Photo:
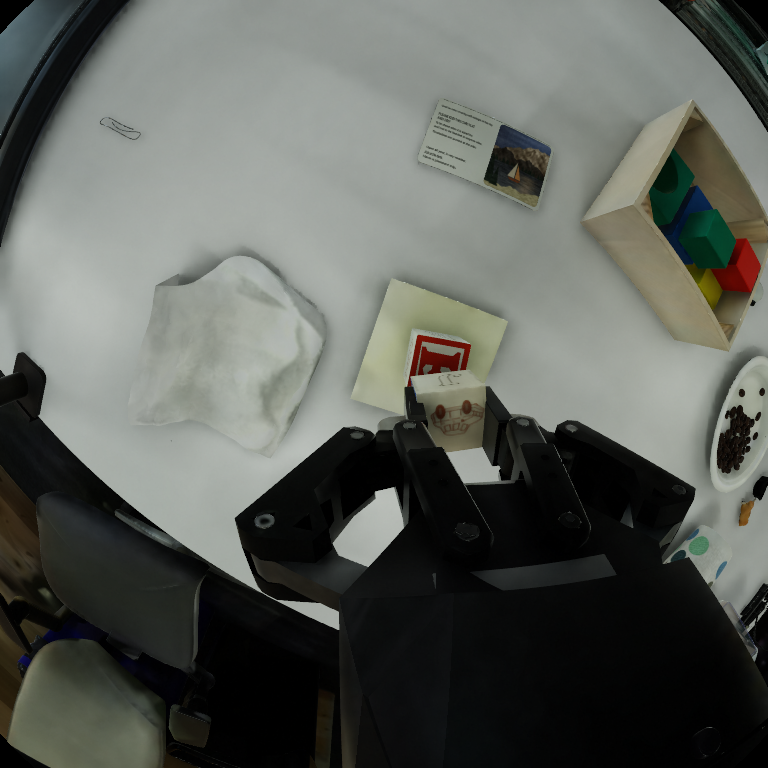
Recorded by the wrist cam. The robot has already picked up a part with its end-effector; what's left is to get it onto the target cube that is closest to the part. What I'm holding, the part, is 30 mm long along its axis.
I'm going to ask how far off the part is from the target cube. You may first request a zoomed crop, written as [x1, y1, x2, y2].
[330, 260, 540, 470]
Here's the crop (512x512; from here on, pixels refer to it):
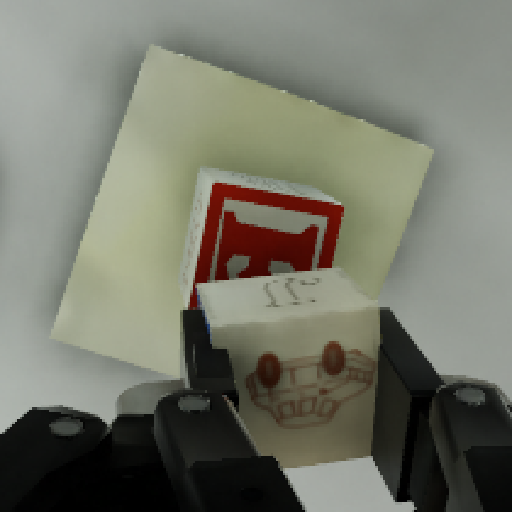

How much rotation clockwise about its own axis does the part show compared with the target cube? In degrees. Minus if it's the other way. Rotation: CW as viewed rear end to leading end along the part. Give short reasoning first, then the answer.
Across its leading end, its midline runs from (203, 350) to (342, 332)
Matched to the target cube, that would run from (204, 330) to (340, 352)
So it's rolled about 17° counterclockwise
=> -17

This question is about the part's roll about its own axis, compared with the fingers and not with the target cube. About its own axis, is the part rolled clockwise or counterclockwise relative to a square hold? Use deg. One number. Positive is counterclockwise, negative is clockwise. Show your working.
Across its leading end, its midline runs from (203, 350) to (342, 332)
Square in the fingers, that would run from (202, 342) to (342, 340)
So it's rolled about 7° counterclockwise
=> 7

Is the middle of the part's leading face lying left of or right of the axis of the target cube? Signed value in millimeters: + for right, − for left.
0.8

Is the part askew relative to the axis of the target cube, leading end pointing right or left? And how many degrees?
1° right

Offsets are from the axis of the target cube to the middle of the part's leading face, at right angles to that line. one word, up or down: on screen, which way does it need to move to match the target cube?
up

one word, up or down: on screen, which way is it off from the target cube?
down

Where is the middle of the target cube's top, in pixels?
(266, 259)

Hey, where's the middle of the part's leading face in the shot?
(273, 341)

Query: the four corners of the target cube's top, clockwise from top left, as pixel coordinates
(212, 179), (346, 204), (317, 336), (186, 315)

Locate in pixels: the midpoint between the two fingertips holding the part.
(283, 353)

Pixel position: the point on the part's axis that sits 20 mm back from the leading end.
(290, 372)

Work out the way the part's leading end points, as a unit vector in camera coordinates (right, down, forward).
[-0.01, -0.25, 0.97]

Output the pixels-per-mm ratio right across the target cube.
4.6

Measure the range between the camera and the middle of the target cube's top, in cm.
18.7 cm

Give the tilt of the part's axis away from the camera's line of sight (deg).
20

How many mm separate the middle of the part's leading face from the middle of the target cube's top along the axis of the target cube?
Can't tell exactly when looking along the axis: roughly 0 to 17 mm. A side view would help.

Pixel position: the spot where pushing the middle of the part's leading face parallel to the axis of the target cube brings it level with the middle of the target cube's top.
(267, 332)
